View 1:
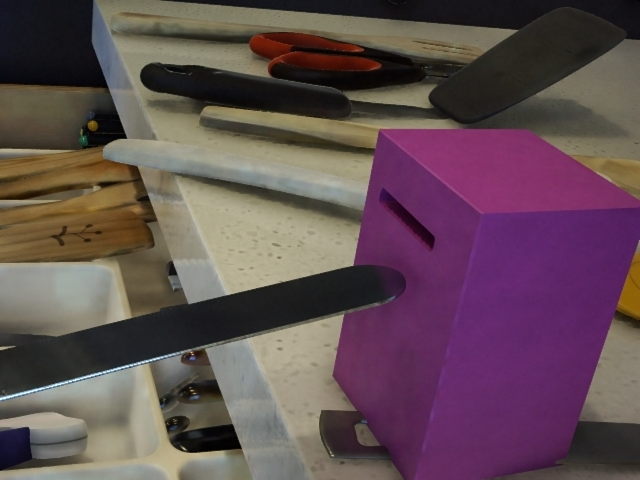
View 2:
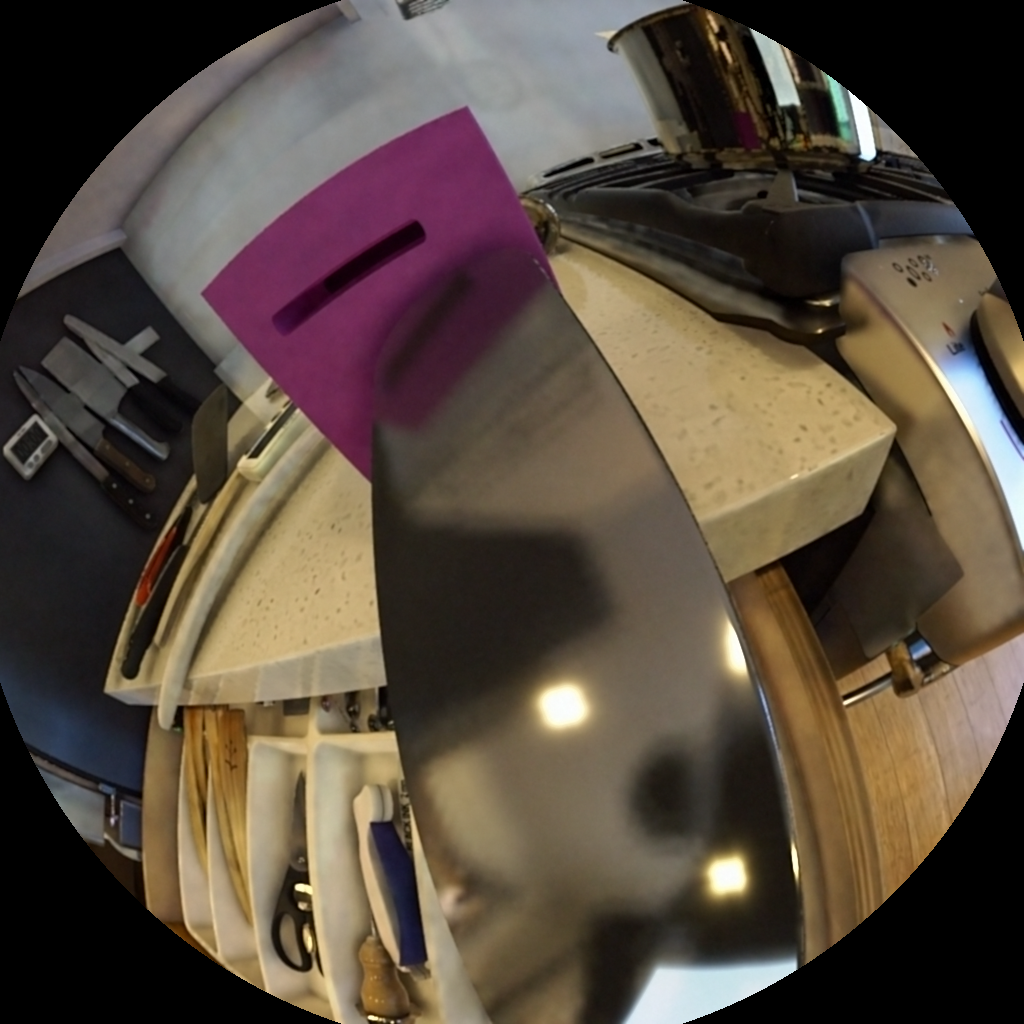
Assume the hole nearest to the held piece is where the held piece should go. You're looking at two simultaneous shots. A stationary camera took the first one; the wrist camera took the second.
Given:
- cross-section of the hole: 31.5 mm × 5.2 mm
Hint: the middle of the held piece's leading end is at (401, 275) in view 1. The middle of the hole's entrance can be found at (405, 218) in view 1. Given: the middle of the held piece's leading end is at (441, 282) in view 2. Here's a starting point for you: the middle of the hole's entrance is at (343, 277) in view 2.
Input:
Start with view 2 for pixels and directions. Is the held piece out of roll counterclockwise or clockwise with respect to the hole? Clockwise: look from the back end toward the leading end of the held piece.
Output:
counterclockwise

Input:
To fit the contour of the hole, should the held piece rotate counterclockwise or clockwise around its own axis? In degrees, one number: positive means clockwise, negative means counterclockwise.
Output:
11

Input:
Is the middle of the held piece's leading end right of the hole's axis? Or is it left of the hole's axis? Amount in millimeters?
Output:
16.6 mm right

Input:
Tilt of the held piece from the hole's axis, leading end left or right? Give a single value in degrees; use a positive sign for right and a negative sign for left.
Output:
-1

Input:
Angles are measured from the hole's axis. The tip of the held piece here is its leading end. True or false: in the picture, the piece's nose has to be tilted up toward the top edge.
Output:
False
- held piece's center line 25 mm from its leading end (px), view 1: (310, 297)
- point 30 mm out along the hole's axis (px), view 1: (303, 223)
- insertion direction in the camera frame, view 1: [0.91, -0.05, 0.41]
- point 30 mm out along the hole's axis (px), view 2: (284, 325)
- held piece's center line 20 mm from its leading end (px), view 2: (453, 351)
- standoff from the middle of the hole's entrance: 6.5 mm
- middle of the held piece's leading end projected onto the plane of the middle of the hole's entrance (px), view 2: (440, 276)
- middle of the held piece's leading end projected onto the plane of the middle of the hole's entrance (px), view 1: (423, 273)
